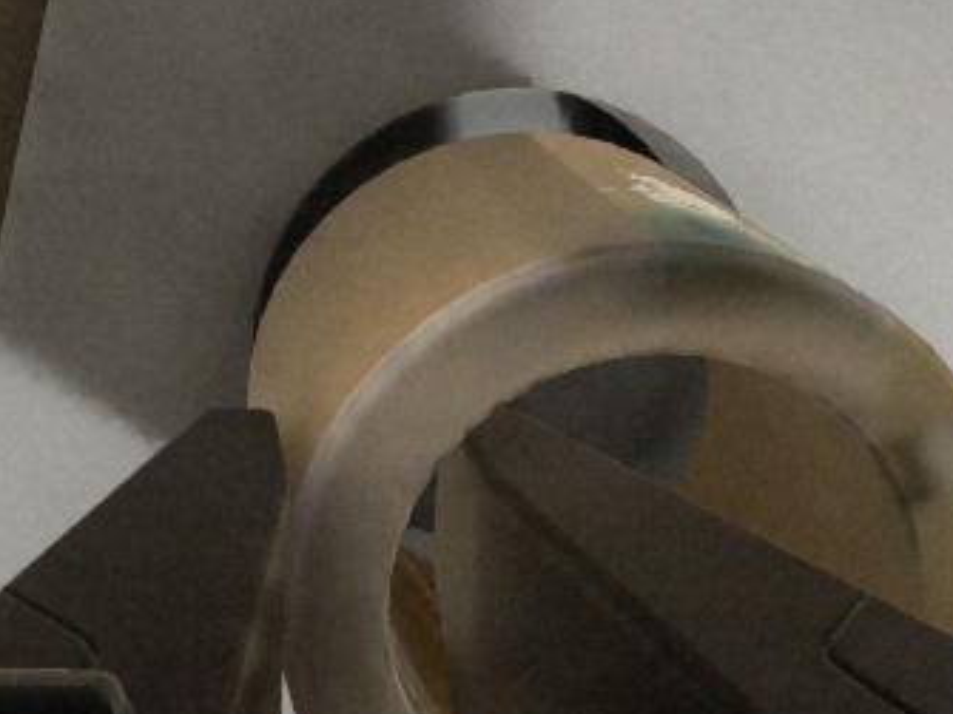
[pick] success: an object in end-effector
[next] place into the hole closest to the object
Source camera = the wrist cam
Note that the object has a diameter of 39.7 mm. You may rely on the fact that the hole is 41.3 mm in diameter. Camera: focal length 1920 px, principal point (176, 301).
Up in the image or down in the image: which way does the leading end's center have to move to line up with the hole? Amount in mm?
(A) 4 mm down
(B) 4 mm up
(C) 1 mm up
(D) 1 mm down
C
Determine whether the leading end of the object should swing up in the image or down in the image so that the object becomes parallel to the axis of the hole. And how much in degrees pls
3° down
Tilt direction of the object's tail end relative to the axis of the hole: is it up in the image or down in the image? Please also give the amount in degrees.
3° down
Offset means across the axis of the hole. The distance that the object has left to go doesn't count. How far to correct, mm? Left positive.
-2 mm
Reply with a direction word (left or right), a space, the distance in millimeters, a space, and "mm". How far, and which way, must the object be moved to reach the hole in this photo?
right 2 mm
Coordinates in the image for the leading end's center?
(517, 400)
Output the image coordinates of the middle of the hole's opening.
(512, 349)
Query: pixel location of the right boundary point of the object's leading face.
(788, 400)
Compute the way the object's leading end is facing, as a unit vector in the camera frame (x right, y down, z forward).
[0.00, -0.23, 0.97]
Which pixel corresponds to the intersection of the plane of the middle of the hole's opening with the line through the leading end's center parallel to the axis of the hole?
(490, 367)
